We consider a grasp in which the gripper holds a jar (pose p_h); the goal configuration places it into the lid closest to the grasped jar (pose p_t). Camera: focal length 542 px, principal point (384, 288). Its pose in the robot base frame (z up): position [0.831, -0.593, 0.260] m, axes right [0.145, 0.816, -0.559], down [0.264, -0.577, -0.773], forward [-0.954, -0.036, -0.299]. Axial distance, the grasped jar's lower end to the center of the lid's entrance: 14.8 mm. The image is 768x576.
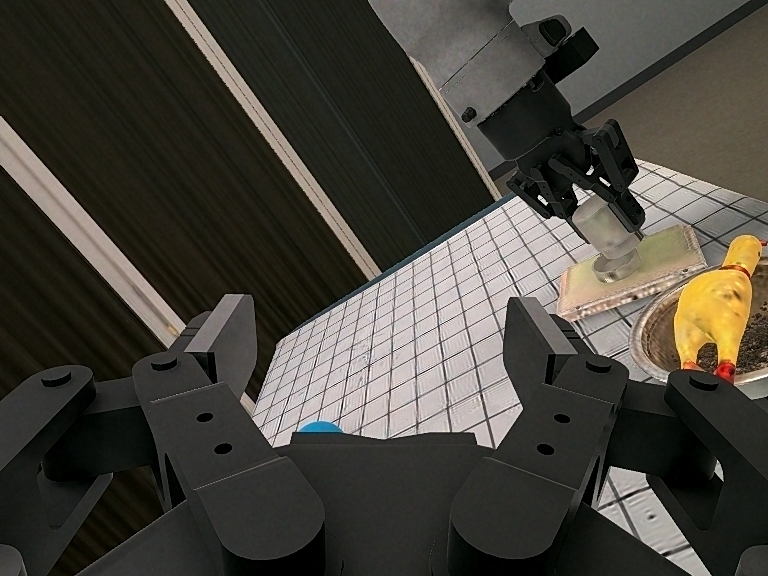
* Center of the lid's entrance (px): (613, 259)
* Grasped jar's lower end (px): (624, 244)
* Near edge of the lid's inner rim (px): (618, 268)
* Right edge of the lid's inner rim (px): (634, 249)
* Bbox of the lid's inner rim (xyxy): [593, 246, 634, 272]
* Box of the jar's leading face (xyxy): [605, 230, 644, 259]
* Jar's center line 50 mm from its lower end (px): (594, 207)
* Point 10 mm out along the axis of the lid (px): (609, 251)
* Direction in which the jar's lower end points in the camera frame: [0.68, 0.71, 0.19]
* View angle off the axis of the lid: 63°
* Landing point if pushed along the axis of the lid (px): (630, 256)
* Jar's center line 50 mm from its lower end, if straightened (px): (602, 203)

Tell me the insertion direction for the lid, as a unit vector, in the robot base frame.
[0.00, 0.00, -1.00]

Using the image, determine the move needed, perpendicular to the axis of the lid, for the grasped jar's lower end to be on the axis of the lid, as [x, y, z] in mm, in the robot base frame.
[-15.8, -10.3, 0.0]

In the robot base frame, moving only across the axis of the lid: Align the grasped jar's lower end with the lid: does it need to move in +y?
No

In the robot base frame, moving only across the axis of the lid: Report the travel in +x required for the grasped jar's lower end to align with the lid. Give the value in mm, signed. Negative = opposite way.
-15.8

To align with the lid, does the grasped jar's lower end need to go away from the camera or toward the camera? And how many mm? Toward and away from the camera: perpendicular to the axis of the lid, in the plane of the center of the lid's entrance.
Hard to tell from this view: probably between 5.0 mm away and 15.0 mm away. I'd look again from closer, or from another side.

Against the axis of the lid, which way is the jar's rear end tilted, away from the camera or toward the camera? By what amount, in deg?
Away, 3°

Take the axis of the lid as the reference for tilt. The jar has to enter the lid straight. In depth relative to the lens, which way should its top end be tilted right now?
Toward the lens

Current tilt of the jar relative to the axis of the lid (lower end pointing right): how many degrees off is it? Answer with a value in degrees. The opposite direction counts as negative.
10

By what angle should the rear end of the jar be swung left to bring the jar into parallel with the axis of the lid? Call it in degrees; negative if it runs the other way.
-10

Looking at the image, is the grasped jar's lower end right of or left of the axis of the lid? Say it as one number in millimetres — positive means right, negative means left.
15.4
